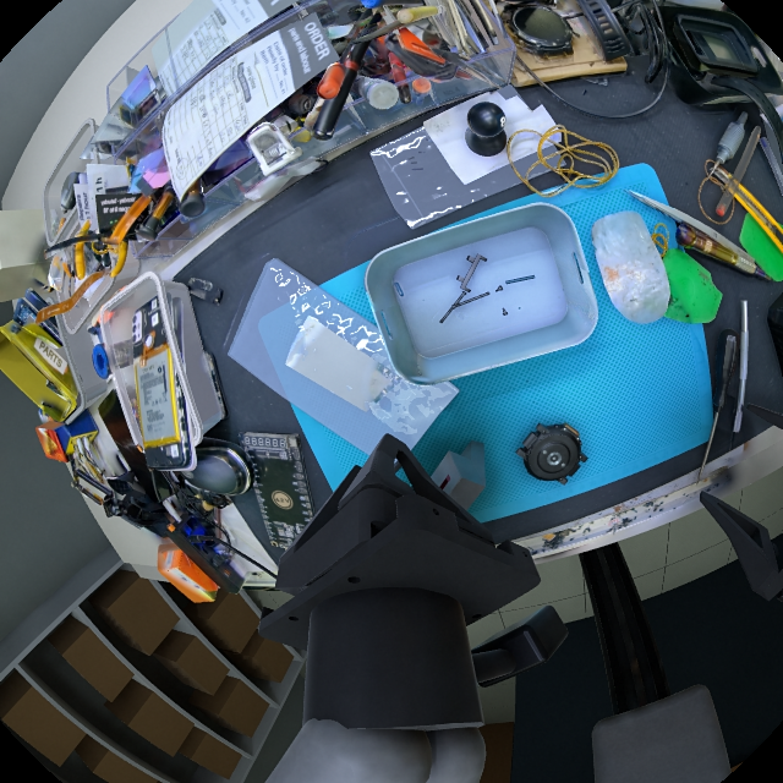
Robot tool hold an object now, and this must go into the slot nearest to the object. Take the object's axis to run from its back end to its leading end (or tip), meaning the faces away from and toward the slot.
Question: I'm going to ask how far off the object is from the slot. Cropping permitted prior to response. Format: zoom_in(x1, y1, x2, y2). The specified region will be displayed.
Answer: zoom_in(370, 410, 500, 540)
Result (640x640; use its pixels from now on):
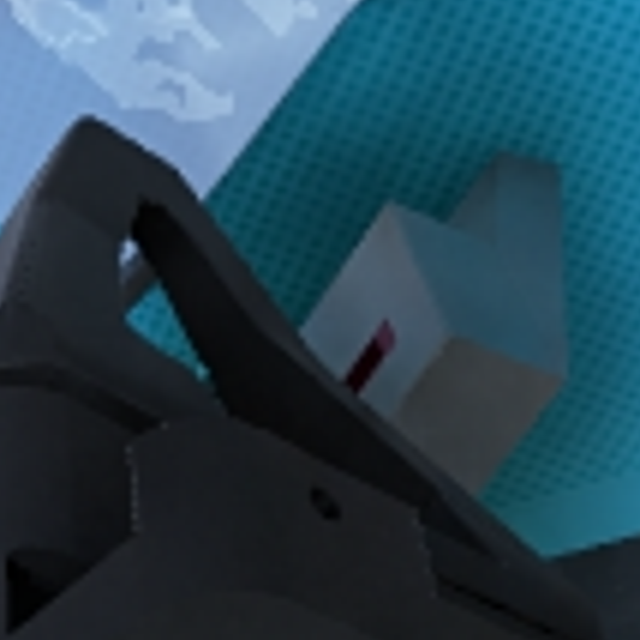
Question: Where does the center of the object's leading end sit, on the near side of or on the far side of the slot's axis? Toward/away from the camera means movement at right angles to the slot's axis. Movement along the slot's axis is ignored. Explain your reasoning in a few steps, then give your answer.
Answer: Leading end at [161, 328], slot at [324, 422]
Gap along the axis ≈ 33.3 mm
Pushed straight in, it lands at [389, 415]
Its miss has a component of 57.8 px to the near side
Scale that way ≈ 3.71 px/mm
Offset = 57.8 / 3.71 = 15.6 mm
Final answer: Near side
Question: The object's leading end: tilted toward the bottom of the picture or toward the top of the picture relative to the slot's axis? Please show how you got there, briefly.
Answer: Leading end at [161, 328]
10 mm back along its center line: [94, 284]
If it were straight, that would be at [87, 298]
The difference has a component of 15.6 px toward the top of the picture
At about 8.58 px/mm, that's 15.6 / 8.58 = 1.8 mm
Its back end leans asin(1.8 / 10) = 10° that way, so its leading end points toward the bottom of the picture
Final answer: Down
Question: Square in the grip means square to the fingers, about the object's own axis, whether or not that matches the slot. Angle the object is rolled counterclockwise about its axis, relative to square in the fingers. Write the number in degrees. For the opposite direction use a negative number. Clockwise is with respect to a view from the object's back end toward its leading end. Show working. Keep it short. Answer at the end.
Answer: Across its leading end, its midline runs from [112, 380] to [212, 273]
Square in the fingers, that would run from [112, 376] to [212, 277]
So it's rolled about 5° counterclockwise
Final answer: 5
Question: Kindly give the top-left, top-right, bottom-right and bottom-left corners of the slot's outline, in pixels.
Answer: [375, 335], [384, 356], [274, 505], [268, 483]
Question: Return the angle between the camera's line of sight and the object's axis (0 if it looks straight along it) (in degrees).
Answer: 69°
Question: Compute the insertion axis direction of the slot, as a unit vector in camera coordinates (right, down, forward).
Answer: [0.87, 0.42, 0.26]
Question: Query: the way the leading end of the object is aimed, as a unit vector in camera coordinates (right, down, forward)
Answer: [0.79, 0.57, 0.20]
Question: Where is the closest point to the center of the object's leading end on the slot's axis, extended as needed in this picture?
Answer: [107, 340]
